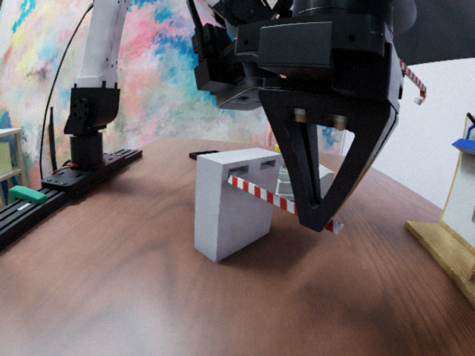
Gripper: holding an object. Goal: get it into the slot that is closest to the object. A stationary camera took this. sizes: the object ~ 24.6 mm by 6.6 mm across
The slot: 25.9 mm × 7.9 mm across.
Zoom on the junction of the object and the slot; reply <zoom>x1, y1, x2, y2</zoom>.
<zoom>180, 110, 310, 240</zoom>
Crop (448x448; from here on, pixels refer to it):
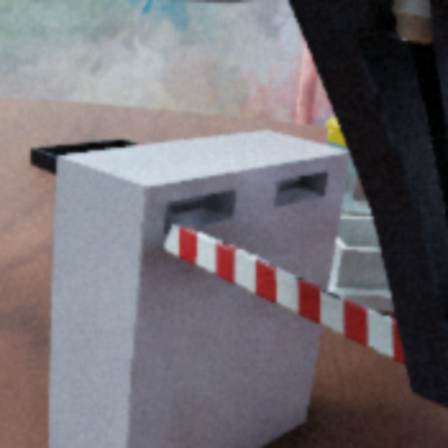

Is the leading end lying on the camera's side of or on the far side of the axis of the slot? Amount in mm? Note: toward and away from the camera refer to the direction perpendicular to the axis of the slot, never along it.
camera's side, 5.9 mm

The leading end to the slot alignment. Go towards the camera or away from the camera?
away

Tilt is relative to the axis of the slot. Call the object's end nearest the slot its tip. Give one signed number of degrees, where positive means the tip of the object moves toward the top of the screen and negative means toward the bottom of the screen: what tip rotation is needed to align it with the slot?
-3

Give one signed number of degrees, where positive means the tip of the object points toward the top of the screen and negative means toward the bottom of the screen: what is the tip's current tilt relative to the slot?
3

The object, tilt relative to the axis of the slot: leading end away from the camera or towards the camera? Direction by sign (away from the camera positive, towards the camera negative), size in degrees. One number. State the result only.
0

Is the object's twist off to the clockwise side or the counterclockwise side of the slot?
clockwise

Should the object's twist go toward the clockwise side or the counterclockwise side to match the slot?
counterclockwise

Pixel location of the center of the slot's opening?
[201, 210]

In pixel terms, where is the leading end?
[178, 238]

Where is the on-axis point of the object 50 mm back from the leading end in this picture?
[350, 316]

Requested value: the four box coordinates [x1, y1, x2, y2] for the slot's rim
[163, 189, 236, 234]

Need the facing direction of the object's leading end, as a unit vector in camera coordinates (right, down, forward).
[-0.71, -0.32, 0.62]

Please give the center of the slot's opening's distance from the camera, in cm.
19.5 cm

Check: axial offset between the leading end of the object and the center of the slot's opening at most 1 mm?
yes

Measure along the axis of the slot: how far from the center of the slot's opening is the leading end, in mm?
0.9 mm

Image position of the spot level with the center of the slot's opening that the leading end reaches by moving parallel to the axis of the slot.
[175, 237]

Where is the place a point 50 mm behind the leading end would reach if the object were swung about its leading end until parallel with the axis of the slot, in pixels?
[354, 306]
